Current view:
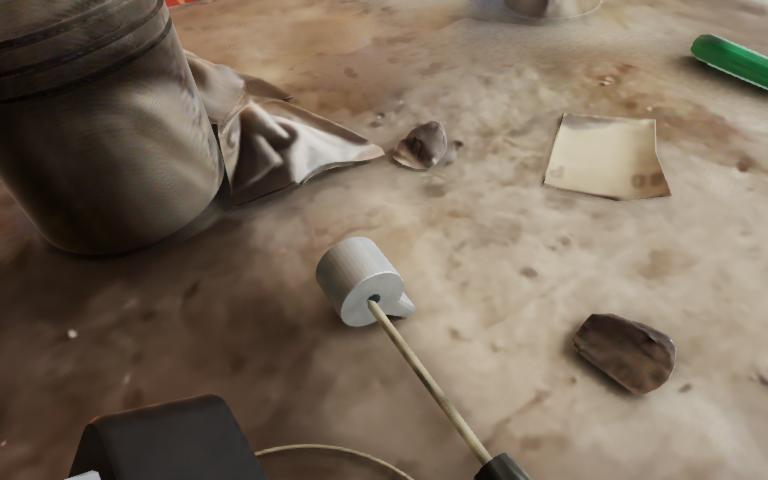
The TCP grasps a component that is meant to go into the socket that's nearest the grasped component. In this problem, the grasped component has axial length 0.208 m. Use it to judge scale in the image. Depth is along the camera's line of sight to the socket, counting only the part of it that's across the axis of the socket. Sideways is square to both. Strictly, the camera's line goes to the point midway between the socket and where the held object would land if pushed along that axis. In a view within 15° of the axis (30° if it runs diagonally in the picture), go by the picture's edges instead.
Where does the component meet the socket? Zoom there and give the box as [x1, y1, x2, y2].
[300, 250, 400, 350]
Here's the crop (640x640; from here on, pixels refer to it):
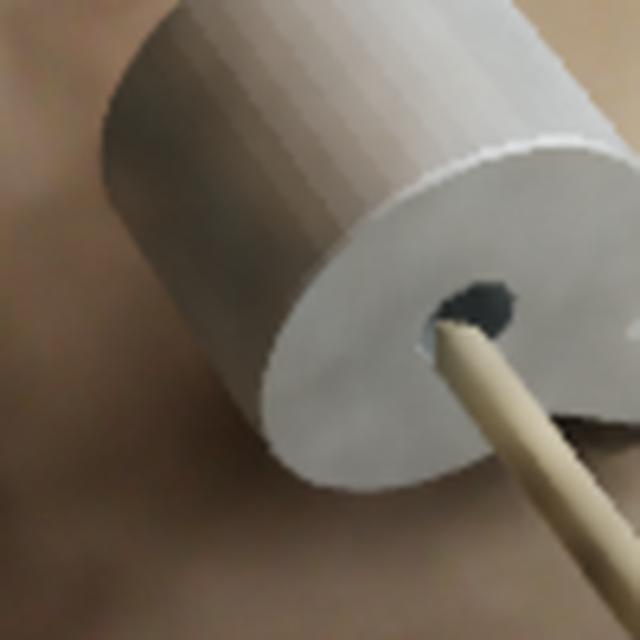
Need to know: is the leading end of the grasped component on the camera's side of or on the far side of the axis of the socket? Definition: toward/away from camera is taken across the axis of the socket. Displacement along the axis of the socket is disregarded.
Camera's side
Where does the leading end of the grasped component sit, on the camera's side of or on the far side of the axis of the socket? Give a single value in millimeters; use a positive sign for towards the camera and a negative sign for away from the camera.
6.5
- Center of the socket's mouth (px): (467, 322)
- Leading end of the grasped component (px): (436, 320)
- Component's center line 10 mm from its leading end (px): (514, 425)
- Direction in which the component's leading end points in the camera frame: [-0.51, -0.59, 0.63]
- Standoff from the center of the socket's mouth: 2.8 mm
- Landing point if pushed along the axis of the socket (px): (415, 291)
